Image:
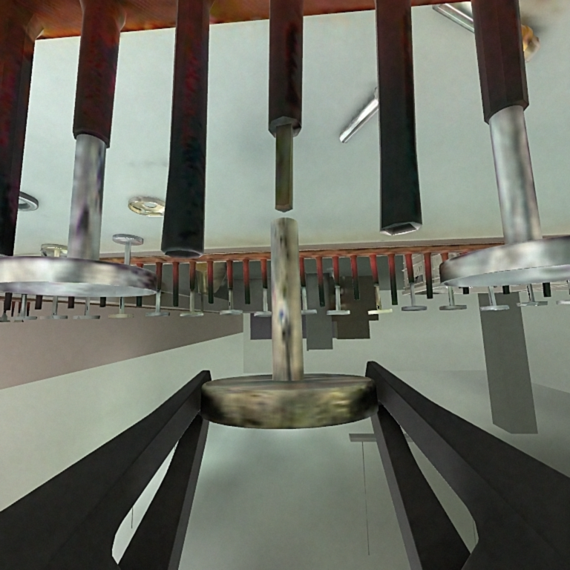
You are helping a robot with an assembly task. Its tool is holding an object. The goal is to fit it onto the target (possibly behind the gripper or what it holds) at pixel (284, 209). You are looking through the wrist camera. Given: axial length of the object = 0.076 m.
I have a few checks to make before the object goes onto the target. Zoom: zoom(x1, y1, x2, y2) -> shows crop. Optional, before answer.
zoom(240, 180, 340, 280)
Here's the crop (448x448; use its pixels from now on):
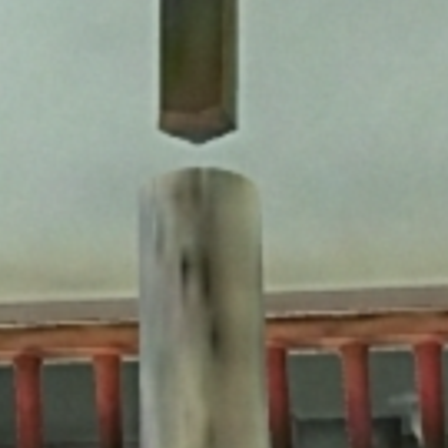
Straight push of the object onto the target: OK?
Not yet. Tilt the object's rear end 7 deg to the far side, pivoting on its leading end. Then slide it straight on.
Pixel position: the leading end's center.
[198, 198]
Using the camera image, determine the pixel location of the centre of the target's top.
[198, 129]
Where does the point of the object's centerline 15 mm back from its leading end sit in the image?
[202, 338]
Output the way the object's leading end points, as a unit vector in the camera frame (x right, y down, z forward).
[-0.03, -0.97, 0.25]
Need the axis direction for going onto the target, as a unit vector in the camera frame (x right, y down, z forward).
[-0.02, -0.99, 0.13]
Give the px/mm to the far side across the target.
4.0
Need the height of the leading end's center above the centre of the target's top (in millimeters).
7.4
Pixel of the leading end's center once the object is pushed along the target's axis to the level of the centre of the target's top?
[196, 127]
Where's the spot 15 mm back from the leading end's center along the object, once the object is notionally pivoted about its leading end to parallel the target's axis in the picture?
[202, 343]
